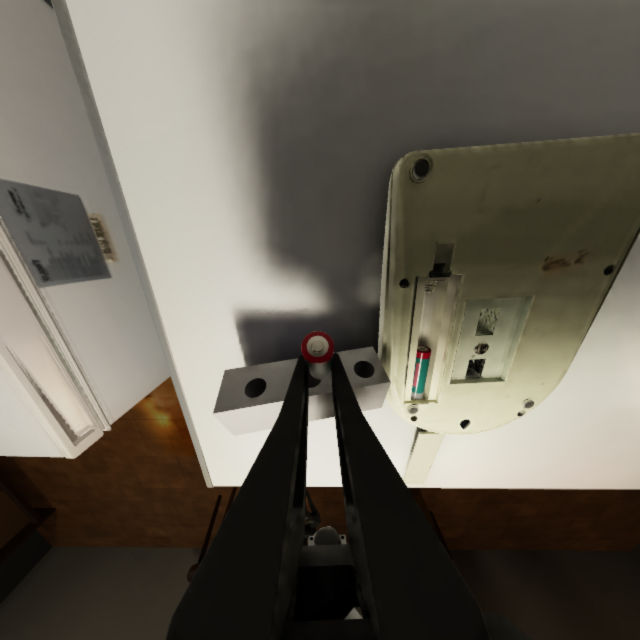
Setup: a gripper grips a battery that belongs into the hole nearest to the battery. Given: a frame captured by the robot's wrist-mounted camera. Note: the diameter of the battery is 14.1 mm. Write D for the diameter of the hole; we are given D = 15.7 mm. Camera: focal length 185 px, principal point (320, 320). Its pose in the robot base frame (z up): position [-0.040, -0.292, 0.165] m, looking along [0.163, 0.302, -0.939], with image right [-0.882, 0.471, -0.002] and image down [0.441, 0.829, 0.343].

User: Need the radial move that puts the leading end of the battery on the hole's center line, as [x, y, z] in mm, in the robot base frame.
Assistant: [5.9, -5.2, -5.9]
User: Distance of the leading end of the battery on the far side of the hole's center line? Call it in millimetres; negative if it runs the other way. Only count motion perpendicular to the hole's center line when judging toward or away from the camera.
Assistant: -7.0
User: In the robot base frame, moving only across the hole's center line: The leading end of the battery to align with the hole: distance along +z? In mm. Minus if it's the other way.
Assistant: -5.9
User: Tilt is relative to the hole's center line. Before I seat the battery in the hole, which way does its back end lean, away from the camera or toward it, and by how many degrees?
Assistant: Toward the camera, by 24 degrees.
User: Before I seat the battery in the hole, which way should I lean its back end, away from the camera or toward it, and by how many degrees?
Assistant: Away from the camera, by 24 degrees.
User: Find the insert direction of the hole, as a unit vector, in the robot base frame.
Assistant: [0.40, 0.85, -0.35]
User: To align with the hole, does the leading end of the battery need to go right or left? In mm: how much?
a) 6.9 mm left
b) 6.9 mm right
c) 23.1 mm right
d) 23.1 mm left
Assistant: a
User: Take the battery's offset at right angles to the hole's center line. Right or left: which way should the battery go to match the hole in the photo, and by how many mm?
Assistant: Left, 6.9 mm
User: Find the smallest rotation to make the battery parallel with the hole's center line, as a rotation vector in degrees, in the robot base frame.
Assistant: [22, -10, 1]
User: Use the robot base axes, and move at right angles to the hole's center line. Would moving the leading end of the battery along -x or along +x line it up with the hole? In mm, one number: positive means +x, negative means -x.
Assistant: 5.9
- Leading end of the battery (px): (320, 368)
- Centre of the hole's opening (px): (311, 378)
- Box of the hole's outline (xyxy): [300, 369, 321, 387]
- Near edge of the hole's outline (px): (312, 387)
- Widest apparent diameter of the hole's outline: 21 px
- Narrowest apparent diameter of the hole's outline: 18 px
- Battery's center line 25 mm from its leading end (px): (319, 359)
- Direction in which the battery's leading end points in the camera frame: [0.02, 0.43, 0.90]
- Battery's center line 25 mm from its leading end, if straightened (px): (317, 342)
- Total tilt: 24°
